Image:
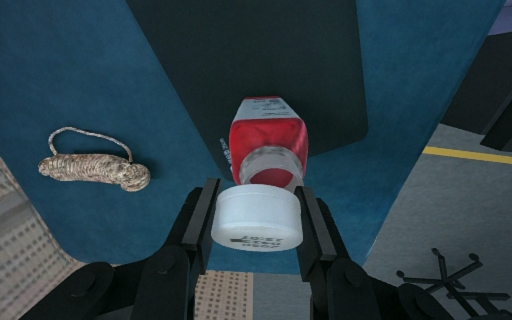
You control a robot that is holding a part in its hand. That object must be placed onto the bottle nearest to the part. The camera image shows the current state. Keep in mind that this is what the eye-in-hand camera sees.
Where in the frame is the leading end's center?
[258, 205]

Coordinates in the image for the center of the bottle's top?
[273, 192]

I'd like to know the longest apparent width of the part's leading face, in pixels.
83 px

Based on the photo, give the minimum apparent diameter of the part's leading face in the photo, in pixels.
36 px

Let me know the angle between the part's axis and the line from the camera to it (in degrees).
65.5°

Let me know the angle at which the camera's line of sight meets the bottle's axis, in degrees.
37.7°

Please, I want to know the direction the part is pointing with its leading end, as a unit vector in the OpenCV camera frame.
[0.05, -0.78, 0.63]

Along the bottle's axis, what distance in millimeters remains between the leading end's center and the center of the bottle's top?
11 mm

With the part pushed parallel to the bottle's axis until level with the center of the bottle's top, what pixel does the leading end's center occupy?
[257, 191]

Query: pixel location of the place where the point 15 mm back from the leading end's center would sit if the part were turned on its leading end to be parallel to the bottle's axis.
[258, 229]

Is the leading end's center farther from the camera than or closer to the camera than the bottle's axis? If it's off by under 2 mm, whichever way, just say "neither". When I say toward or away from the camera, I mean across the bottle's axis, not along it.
neither

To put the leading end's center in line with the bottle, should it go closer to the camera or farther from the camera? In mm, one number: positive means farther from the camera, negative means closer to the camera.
1

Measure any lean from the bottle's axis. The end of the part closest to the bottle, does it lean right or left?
It leans right.

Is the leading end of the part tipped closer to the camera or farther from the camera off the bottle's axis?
Closer

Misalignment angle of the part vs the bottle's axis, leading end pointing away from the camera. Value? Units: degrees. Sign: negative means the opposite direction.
-23.8

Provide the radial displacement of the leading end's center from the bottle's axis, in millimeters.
8 mm
